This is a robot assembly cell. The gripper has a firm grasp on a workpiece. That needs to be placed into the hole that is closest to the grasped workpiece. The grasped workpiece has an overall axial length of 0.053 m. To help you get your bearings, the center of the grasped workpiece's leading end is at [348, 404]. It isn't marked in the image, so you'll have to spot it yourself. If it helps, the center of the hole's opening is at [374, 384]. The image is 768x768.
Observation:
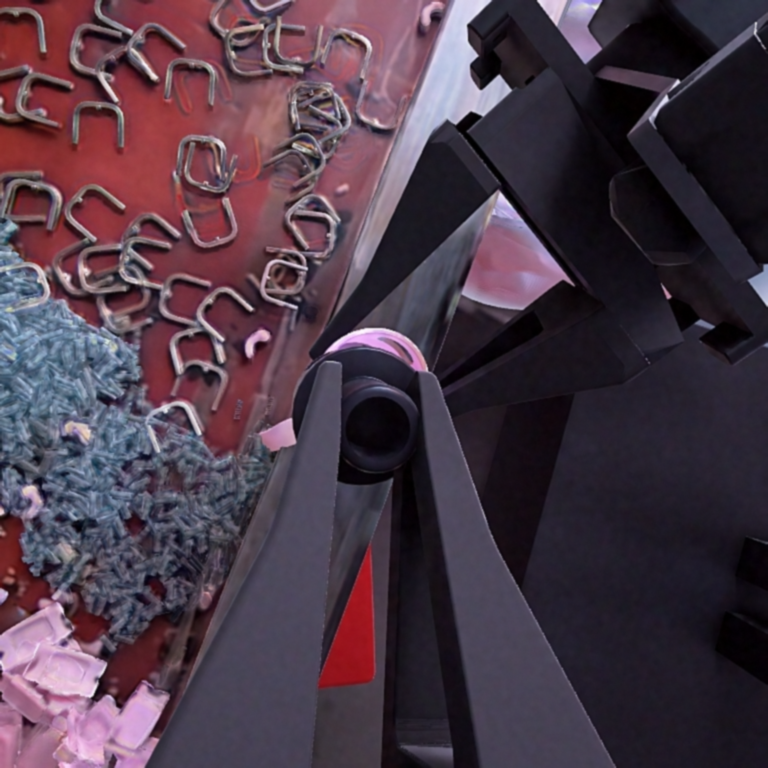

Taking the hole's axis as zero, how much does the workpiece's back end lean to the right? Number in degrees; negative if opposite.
0
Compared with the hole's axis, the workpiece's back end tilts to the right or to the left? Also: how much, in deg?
0 degrees
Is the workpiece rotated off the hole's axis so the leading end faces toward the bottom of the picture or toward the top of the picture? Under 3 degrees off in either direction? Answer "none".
none
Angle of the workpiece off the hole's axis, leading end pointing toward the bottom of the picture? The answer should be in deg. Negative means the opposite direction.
-1
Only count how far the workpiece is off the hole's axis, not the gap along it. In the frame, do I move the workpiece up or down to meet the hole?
up
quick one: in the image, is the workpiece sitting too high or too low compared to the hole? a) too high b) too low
b
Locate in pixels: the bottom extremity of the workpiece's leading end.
[348, 460]
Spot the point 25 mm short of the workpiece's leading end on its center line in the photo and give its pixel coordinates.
[359, 413]
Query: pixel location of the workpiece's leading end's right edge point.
[404, 404]
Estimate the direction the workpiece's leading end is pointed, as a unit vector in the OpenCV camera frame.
[-0.14, -0.04, 0.99]
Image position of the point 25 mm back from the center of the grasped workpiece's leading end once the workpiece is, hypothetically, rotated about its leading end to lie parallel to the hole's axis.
[360, 411]
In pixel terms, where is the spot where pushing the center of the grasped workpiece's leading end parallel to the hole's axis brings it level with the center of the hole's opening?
[342, 400]
